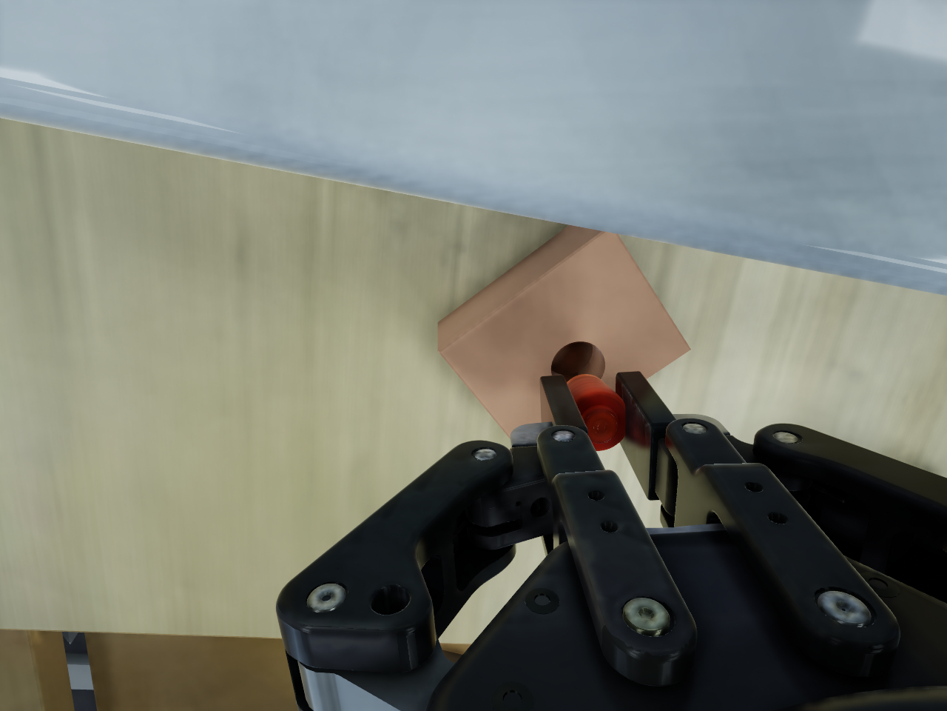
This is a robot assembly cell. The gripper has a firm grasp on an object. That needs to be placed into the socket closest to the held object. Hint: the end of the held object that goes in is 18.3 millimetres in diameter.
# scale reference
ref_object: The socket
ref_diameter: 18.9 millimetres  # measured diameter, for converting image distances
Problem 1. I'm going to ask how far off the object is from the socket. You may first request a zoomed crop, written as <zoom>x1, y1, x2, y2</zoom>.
<zoom>480, 300, 640, 460</zoom>
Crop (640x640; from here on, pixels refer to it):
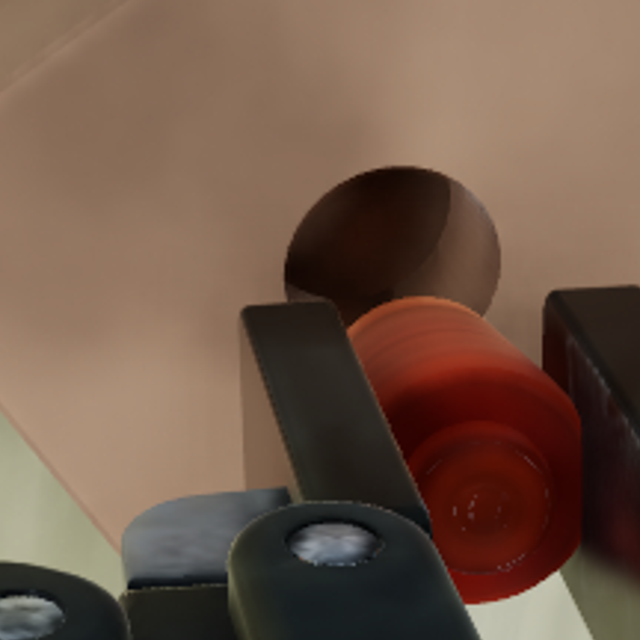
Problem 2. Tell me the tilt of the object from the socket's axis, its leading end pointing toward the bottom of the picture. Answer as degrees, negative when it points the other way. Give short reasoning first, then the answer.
Leading end at [417, 386]
20 mm back along its center line: [462, 469]
If it were straight, that would be at [483, 496]
The difference has a component of 26.0 px toward the top of the picture
At about 12.14 px/mm, that's 26.0 / 12.14 = 2.1 mm
Its rear end leans asin(2.1 / 20) = 6° that way, so its leading end points toward the bottom of the picture
=> 6
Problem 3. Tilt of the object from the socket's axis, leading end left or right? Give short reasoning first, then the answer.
Leading end at [417, 386]
20 mm back along its center line: [462, 469]
If it were straight, that would be at [483, 496]
The difference has a component of 22.2 px left
At about 13.26 px/mm, that's 22.2 / 13.26 = 1.7 mm
Its rear end leans asin(1.7 / 20) = 5° that way, so its leading end points right
=> Right
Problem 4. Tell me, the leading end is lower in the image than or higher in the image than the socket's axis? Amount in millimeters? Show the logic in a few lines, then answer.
Leading end at [417, 386], socket at [392, 270]
Gap along the axis ≈ 10.7 mm
Pushed straight in, it lands at [387, 336]
Its miss has a component of 66.1 px toward the bottom of the picture
Scale that way ≈ 10.7 px/mm
Offset = 66.1 / 10.7 = 6.2 mm
=> Lower, 6.2 mm
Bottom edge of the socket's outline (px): [385, 370]
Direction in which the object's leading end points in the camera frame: [0.02, -0.24, 0.97]
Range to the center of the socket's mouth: 19.7 cm
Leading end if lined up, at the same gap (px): [423, 317]
